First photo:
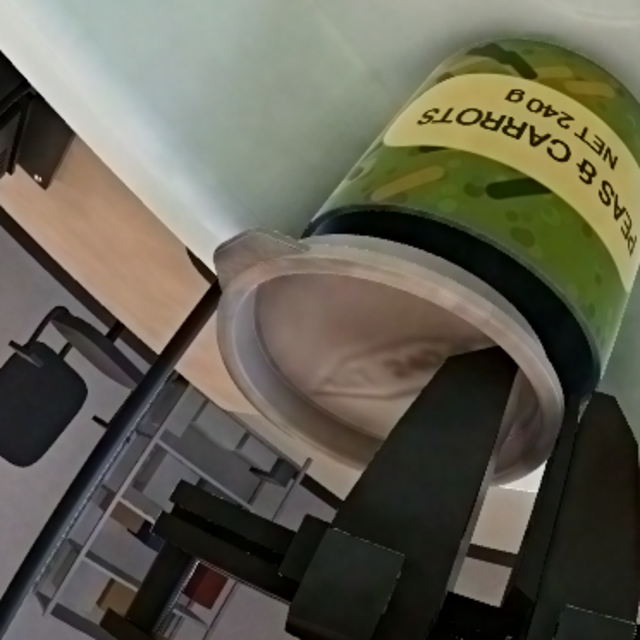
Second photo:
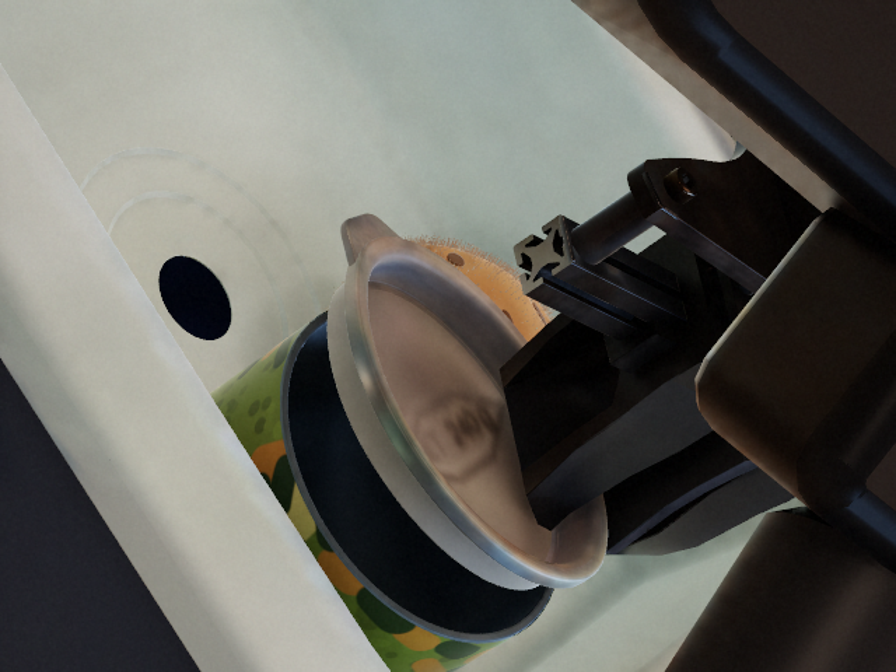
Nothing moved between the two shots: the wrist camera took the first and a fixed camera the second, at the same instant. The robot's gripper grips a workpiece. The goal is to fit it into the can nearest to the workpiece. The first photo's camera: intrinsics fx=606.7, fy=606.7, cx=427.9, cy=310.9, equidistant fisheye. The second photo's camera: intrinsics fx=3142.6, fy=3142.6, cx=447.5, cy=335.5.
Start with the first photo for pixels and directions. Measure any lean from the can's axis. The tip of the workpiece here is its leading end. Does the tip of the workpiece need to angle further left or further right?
Further right
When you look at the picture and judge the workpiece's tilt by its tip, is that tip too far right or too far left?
The tip is too far left.
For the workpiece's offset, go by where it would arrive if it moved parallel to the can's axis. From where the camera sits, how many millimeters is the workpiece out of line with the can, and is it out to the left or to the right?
4.9 mm, to the left
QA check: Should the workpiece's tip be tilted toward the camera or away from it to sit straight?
The tip should be tilted 11° toward the camera.
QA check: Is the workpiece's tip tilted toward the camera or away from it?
The tip is tilted 11° away from the camera.
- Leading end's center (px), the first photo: [394, 358]
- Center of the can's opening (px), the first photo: [440, 329]
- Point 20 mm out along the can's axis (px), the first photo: [392, 417]
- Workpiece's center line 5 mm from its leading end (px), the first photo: [385, 379]
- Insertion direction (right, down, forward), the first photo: [0.43, -0.75, 0.50]
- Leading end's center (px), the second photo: [441, 434]
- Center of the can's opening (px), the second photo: [426, 469]
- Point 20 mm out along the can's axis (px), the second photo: [506, 416]
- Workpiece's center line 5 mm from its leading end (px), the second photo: [464, 418]
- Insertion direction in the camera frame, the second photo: [-0.67, 0.46, 0.59]
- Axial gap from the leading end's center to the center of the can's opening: 9.5 mm
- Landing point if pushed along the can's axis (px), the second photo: [403, 458]
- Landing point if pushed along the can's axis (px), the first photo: [416, 319]
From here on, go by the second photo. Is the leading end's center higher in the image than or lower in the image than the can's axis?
Higher
